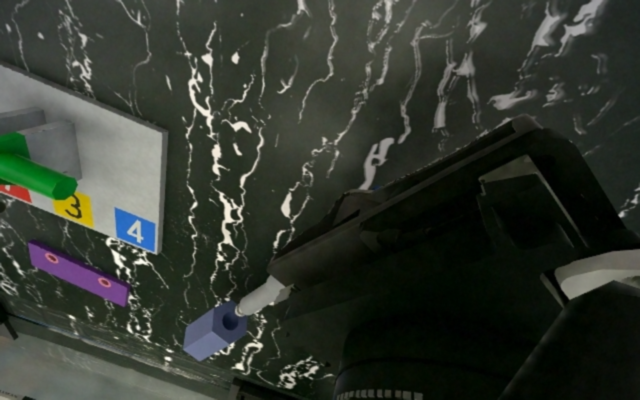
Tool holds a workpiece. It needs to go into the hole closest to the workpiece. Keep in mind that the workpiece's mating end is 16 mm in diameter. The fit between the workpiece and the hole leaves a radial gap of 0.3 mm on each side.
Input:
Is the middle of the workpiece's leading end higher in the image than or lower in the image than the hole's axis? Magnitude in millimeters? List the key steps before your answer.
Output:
Leading end at [238, 311], hole at [230, 321]
Gap along the axis ≈ 17.9 mm
Pushed straight in, it lands at [228, 318]
Its miss has a component of 3.6 px up in the image
Scale that way ≈ 1.1 px/mm
Offset = 3.6 / 1.1 = 3.3 mm
Final answer: Higher, 3.3 mm
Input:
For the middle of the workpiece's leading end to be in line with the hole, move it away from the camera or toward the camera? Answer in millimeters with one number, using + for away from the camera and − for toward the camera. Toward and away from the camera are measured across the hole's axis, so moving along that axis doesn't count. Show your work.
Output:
Leading end at [238, 311], hole at [230, 321]
Gap along the axis ≈ 17.9 mm
Pushed straight in, it lands at [228, 318]
Its miss has a component of 0.9 px toward the camera
Scale that way ≈ 0.99 px/mm
Offset = 0.9 / 0.99 = 0.9 mm
Final answer: 0.9
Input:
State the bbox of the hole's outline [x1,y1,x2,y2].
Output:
[222, 311, 238, 330]
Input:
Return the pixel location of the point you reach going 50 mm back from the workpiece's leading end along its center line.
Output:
[272, 290]
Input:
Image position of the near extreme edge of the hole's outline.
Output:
[223, 325]
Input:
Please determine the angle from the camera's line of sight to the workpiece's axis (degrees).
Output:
36 deg
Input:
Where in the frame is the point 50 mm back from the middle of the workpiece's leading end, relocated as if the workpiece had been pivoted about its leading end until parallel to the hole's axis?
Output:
[272, 289]
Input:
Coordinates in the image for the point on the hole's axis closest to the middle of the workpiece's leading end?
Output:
[241, 314]
